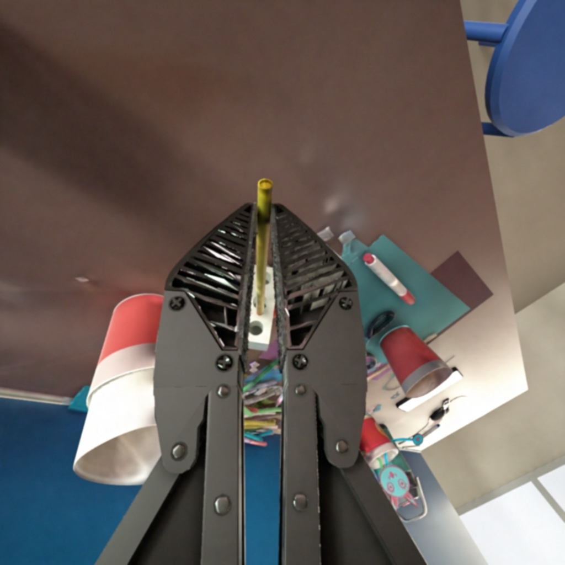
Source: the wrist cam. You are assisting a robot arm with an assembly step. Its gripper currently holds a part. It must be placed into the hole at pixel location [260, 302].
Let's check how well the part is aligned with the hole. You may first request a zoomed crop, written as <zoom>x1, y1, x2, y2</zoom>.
<zoom>200, 280, 300, 380</zoom>
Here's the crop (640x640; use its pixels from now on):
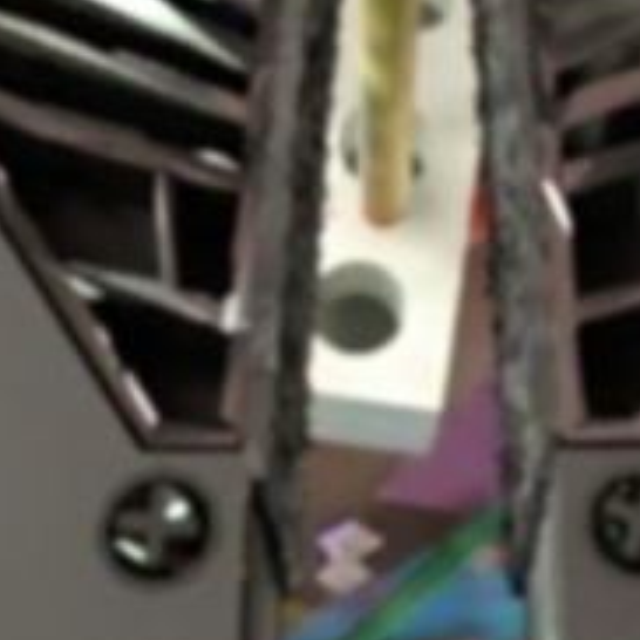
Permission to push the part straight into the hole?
No. Tilt the part's back end 7° toward the viewer, pivoting on its leading end. Shift the part 8.2 mm away from the viewer. Then guide it straight in.
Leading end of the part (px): [383, 206]
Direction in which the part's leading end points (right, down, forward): [-0.08, 0.49, 0.87]
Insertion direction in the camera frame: [-0.10, 0.37, 0.92]
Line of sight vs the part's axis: 24°
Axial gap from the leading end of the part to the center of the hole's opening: 0.6 mm
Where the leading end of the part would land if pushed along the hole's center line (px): [383, 208]
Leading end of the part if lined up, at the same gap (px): [385, 141]
